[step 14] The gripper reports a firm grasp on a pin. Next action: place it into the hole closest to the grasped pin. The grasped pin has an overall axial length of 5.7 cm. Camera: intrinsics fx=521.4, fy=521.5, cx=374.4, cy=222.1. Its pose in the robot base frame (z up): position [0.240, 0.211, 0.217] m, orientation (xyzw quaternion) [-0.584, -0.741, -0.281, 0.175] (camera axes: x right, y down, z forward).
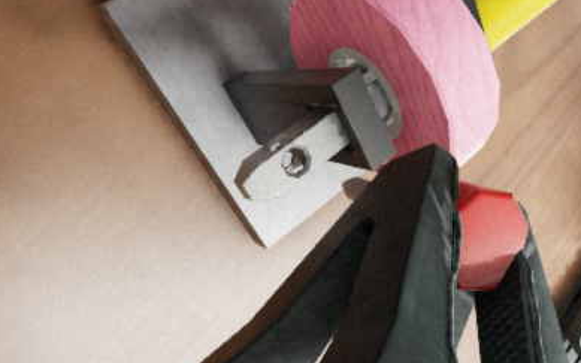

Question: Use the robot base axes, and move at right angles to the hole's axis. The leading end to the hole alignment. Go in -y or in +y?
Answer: -y

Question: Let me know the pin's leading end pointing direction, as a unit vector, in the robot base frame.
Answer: [-0.04, 0.21, -0.98]

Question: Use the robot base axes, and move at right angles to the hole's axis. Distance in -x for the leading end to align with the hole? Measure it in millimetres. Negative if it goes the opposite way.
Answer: 3

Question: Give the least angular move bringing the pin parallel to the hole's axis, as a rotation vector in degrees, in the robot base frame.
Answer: [-12, -2, 0]

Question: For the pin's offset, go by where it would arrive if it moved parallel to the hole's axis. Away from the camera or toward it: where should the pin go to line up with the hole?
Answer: Toward it

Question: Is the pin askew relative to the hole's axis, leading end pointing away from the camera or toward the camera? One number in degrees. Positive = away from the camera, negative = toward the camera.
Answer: 12

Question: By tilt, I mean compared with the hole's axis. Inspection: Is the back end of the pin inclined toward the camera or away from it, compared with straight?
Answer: The back end is inclined 12° toward the camera.
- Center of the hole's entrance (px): (296, 161)
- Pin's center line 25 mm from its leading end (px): (391, 203)
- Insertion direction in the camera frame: [-0.59, -0.21, 0.78]
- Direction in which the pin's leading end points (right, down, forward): [-0.41, -0.21, 0.89]

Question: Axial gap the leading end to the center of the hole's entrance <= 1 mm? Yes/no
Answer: No
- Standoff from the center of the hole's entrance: 25 mm
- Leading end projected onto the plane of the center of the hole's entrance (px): (296, 170)
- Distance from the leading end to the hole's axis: 3 mm
